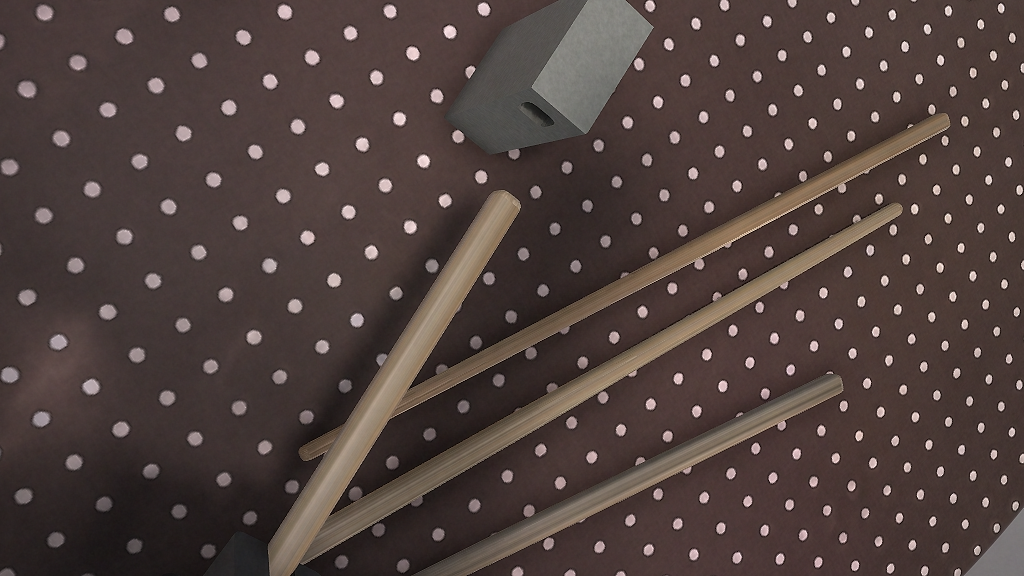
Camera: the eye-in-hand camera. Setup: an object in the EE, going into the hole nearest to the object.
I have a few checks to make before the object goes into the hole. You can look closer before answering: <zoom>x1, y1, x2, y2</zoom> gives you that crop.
<zoom>360, 50, 680, 370</zoom>
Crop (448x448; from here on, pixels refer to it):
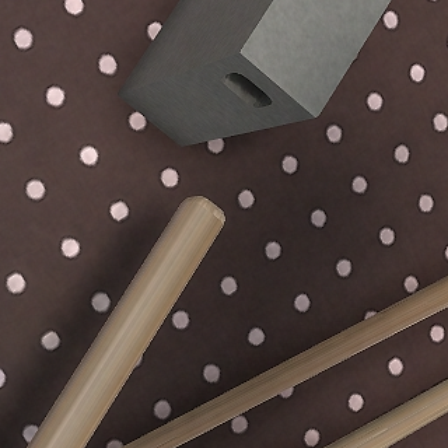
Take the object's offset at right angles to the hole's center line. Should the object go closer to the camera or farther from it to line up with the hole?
Farther
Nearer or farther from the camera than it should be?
nearer
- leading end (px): (208, 203)
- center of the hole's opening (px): (246, 90)
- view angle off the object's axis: 73.8°
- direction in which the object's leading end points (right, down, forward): [0.51, -0.84, 0.20]
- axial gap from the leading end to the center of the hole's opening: 22 mm
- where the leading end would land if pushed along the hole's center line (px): (281, 90)
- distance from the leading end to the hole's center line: 9 mm
